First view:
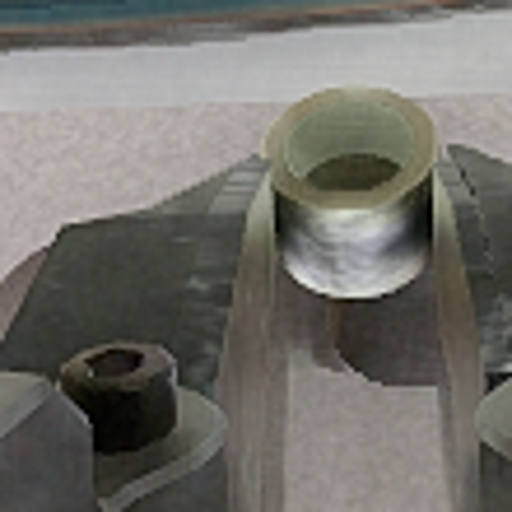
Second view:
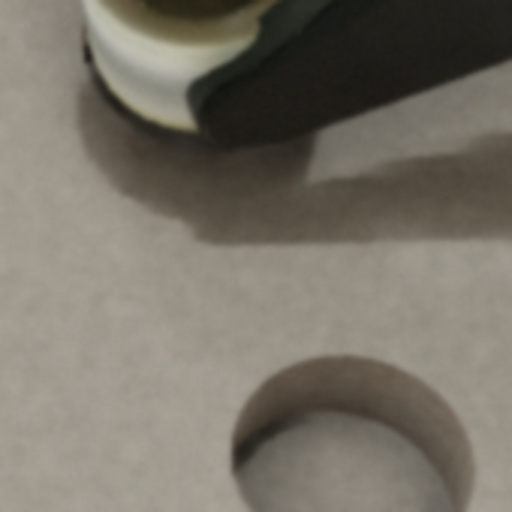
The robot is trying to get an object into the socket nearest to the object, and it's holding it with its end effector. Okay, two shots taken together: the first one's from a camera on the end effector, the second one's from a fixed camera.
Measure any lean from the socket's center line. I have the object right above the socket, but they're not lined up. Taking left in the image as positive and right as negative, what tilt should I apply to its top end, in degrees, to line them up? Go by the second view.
-11°
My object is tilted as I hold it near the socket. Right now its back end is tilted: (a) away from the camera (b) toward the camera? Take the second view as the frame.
b
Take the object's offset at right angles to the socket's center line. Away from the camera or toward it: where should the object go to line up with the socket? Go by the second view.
Away from it
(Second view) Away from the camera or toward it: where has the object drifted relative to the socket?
Toward it
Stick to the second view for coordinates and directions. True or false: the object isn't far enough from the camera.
True
